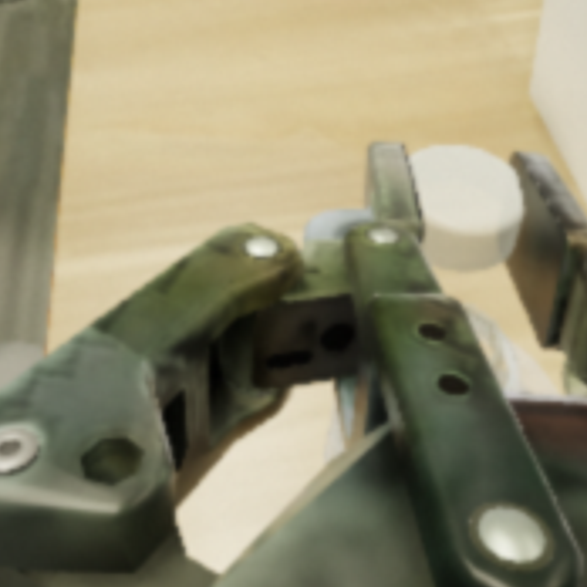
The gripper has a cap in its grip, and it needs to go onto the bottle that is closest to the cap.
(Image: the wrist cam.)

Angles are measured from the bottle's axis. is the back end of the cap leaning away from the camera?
yes
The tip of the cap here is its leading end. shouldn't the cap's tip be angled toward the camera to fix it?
no
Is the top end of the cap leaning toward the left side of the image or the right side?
Right side
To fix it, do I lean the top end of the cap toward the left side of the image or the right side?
Left side
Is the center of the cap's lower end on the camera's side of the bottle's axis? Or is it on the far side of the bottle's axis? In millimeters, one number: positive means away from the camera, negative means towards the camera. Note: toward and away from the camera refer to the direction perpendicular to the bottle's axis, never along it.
3.2
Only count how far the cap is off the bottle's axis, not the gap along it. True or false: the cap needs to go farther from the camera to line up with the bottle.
False
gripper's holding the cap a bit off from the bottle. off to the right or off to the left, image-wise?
to the left
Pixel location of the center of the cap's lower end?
(453, 224)
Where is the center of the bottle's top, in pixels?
(459, 337)
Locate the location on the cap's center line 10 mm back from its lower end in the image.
(461, 187)
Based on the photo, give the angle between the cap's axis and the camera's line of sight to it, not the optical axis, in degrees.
46
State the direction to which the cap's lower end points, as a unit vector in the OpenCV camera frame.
[-0.04, 0.78, 0.62]
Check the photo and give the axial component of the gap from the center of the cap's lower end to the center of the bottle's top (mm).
35.8
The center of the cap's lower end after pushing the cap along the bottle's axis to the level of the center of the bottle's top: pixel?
(443, 323)
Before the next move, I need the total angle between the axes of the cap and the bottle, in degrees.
8
